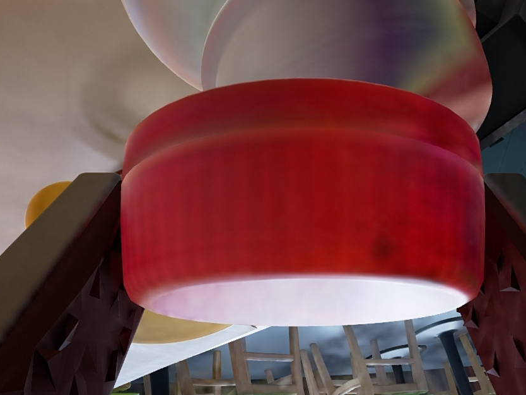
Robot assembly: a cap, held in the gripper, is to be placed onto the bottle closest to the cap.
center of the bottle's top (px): (361, 136)
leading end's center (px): (302, 166)
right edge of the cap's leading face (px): (478, 153)
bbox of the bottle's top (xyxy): [227, 28, 492, 207]
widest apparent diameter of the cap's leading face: 354 px
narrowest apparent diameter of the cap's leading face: 141 px
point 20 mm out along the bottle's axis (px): (403, 268)
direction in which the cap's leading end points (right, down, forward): [-0.01, -0.97, 0.25]
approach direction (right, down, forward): [-0.21, -0.87, 0.45]
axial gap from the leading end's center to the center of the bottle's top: 6.3 mm
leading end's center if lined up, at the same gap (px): (373, 174)
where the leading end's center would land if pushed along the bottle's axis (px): (292, 125)
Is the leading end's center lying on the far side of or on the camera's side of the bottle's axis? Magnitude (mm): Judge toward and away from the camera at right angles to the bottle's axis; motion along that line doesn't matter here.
camera's side, 6.5 mm
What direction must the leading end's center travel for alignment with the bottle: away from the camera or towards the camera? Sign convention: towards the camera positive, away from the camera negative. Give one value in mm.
-6.5
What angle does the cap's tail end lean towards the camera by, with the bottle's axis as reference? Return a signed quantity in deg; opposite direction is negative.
-10
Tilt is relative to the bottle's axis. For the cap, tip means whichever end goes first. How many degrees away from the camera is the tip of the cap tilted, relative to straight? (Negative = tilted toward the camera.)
-10°
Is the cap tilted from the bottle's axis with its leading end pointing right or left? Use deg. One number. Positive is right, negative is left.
13
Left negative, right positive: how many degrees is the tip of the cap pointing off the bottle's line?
13°
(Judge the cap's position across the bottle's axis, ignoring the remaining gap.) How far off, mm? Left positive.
8.3 mm
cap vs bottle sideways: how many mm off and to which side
8.3 mm, left
